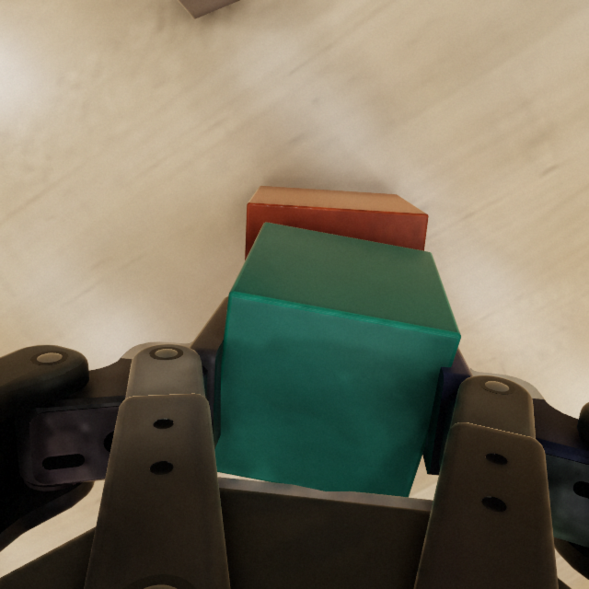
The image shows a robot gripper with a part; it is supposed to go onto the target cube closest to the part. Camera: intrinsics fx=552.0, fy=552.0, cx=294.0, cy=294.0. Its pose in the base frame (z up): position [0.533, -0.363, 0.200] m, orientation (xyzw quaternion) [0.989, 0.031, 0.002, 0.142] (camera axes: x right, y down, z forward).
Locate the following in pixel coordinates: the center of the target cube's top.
(331, 296)
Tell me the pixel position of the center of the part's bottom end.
(332, 311)
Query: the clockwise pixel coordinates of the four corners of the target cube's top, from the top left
(245, 202), (430, 213), (408, 383), (239, 373)
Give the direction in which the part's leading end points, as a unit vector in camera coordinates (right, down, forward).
[0.09, -0.42, 0.90]
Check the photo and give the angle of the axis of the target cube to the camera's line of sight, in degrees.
16.9
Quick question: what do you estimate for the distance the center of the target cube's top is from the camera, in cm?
15.7 cm
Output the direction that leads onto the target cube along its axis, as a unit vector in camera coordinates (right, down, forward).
[0.01, -0.28, 0.96]
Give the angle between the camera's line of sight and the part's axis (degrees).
26.7
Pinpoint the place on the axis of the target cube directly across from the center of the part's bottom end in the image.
(332, 302)
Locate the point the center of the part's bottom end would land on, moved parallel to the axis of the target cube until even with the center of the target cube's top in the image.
(331, 306)
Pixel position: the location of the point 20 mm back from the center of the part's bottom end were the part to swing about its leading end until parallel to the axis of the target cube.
(337, 337)
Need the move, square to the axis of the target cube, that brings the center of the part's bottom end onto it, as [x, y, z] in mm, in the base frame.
[-0.3, 2.7, 0.0]
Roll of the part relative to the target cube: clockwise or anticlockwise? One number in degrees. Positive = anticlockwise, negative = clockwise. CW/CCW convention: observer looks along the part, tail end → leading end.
-5.8
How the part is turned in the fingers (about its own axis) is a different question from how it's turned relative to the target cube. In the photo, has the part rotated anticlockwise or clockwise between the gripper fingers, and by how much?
It has rotated 5.7° clockwise between the fingers.
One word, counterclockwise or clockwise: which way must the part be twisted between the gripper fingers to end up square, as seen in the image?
counterclockwise
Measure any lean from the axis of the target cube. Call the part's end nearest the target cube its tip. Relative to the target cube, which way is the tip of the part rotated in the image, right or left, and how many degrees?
Right, 6.6 degrees
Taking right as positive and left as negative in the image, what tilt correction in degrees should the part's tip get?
-6.6°
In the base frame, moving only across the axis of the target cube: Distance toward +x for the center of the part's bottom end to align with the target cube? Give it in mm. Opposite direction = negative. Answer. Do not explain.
-0.3
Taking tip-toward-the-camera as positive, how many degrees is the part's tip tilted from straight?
7.5 degrees
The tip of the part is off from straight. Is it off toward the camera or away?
toward
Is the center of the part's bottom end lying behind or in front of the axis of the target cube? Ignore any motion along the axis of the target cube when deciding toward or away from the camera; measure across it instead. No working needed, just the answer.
Behind
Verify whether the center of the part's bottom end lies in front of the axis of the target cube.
No
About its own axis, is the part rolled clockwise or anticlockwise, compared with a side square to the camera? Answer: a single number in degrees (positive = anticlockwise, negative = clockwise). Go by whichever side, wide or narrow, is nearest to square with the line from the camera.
-7.1
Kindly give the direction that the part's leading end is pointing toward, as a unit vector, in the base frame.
[0.08, 0.15, -0.98]
